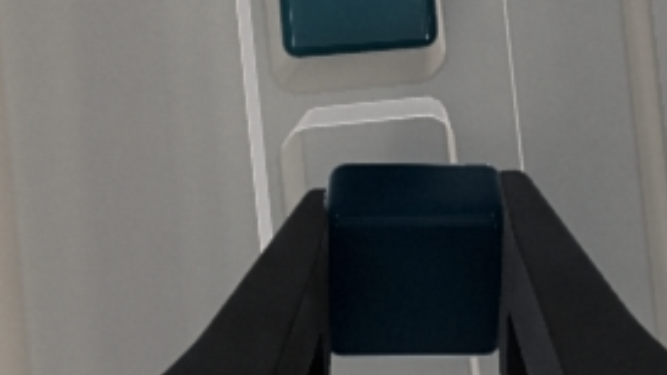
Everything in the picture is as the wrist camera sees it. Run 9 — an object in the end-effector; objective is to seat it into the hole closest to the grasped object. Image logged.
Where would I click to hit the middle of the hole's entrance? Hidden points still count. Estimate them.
[373, 215]
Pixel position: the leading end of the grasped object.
[414, 227]
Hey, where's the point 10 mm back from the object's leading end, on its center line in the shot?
[415, 293]
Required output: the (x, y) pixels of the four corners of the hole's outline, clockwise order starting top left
[276, 131], [453, 113], [471, 299], [294, 317]
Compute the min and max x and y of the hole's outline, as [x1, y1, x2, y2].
[276, 113, 471, 317]
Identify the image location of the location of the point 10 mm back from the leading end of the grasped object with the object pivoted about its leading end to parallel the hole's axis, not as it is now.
[412, 266]
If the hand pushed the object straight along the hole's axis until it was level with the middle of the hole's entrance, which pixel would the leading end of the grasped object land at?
[414, 213]
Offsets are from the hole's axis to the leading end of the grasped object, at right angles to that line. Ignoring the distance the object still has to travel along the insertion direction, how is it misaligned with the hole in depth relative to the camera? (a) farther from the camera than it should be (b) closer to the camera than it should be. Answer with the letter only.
b
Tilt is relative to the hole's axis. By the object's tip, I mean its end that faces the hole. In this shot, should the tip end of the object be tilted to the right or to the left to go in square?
It should be tilted to the right.
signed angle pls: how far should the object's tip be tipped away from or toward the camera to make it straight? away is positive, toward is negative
+18°
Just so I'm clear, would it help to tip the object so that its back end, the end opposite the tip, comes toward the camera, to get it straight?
Yes
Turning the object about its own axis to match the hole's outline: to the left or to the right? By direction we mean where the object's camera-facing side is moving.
left
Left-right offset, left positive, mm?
-5.1 mm
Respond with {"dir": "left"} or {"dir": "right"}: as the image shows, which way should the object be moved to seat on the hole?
{"dir": "left"}
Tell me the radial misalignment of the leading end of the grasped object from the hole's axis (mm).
5.1 mm
